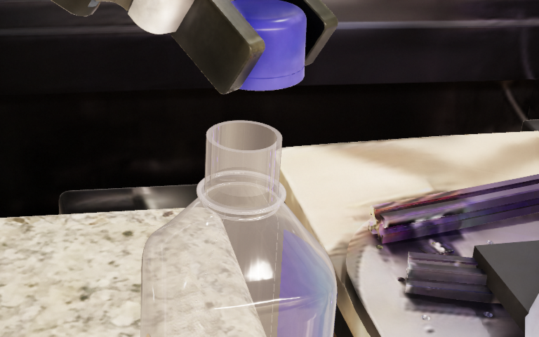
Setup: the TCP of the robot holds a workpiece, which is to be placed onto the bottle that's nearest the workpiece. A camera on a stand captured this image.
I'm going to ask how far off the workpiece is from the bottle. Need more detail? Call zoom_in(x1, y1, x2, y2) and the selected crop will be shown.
zoom_in(140, 0, 350, 210)
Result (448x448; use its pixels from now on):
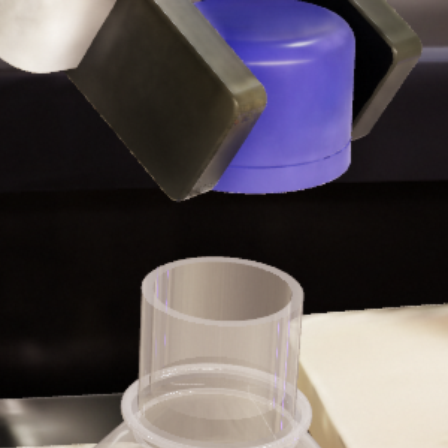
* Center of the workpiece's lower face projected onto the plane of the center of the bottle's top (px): (244, 286)
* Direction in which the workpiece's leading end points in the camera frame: [-0.02, 0.91, 0.41]
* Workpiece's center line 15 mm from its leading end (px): (253, 65)
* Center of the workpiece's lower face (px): (252, 160)

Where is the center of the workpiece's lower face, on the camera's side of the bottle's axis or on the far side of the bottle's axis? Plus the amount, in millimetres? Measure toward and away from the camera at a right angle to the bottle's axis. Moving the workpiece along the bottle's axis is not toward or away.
1.9 mm to the far side

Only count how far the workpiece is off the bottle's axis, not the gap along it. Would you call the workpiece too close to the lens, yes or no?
No
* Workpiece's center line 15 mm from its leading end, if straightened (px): (257, 66)
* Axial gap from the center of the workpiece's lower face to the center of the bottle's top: 21.1 mm
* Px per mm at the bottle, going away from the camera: 2.7

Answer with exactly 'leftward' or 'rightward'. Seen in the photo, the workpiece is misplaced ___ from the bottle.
rightward
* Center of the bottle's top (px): (222, 290)

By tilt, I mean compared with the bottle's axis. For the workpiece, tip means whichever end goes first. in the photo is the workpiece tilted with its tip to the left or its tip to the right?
right

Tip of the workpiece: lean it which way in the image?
Left

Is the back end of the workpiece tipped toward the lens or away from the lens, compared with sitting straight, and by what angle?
Away from the lens, 3°

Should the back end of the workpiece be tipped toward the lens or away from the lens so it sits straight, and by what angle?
Toward the lens, 3°
